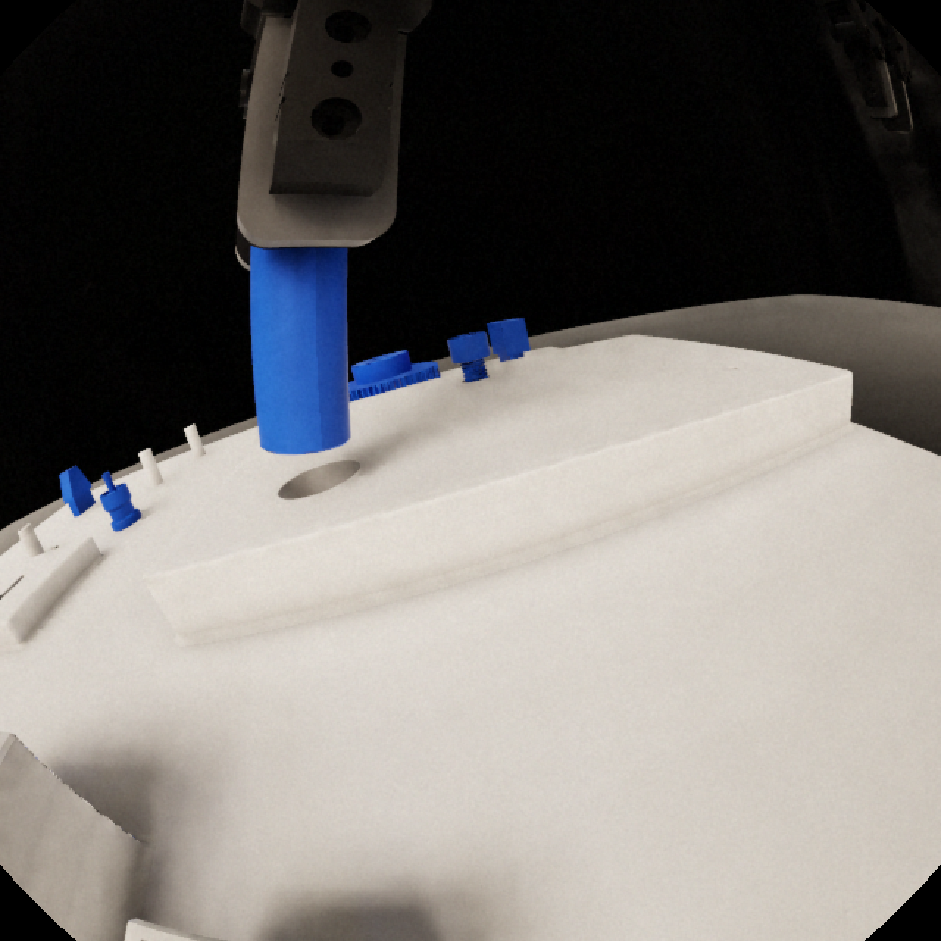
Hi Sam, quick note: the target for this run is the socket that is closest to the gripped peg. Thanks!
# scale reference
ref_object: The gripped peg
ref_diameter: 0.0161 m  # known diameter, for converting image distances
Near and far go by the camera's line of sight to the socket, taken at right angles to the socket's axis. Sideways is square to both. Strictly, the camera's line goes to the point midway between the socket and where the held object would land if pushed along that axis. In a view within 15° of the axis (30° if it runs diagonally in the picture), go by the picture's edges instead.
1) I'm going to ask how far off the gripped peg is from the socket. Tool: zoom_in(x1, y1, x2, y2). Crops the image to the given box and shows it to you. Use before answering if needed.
zoom_in(90, 210, 560, 680)
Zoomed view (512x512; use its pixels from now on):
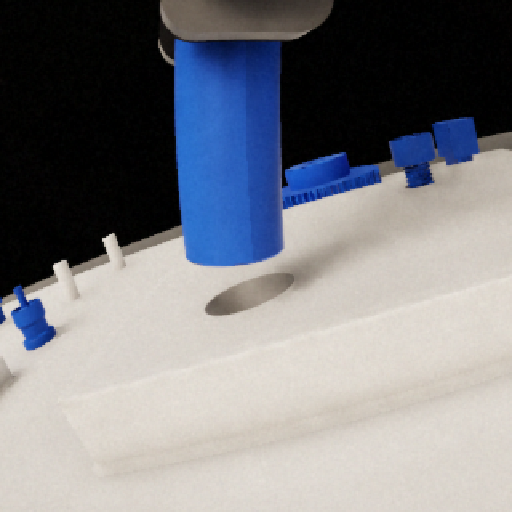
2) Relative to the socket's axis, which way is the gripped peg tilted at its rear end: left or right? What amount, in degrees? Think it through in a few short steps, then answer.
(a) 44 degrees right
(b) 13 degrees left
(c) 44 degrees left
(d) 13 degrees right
Leading end at [235, 252]
30 mm back along its center line: [227, 59]
If it were straight, that would be at [181, 70]
The difference has a component of 46.3 px right
At about 6.59 px/mm, that's 46.3 / 6.59 = 7.0 mm
Its rear end leans asin(7.0 / 30) = 13° that way, so its leading end points left
=> d
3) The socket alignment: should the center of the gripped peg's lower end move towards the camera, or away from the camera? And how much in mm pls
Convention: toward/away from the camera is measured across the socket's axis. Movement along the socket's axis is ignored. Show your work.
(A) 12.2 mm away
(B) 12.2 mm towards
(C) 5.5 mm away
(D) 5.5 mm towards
Leading end at [235, 252], socket at [249, 292]
Gap along the axis ≈ 8.5 mm
Pushed straight in, it lands at [252, 301]
Its miss has a component of 9.7 px towards the camera
Scale that way ≈ 1.75 px/mm
Offset = 9.7 / 1.75 = 5.5 mm
=> C
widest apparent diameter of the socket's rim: 94 px
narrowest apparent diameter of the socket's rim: 28 px
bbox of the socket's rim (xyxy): [204, 272, 293, 315]
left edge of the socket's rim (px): [204, 309]
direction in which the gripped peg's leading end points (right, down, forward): [-0.02, 0.94, 0.33]
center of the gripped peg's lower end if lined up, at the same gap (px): [233, 246]
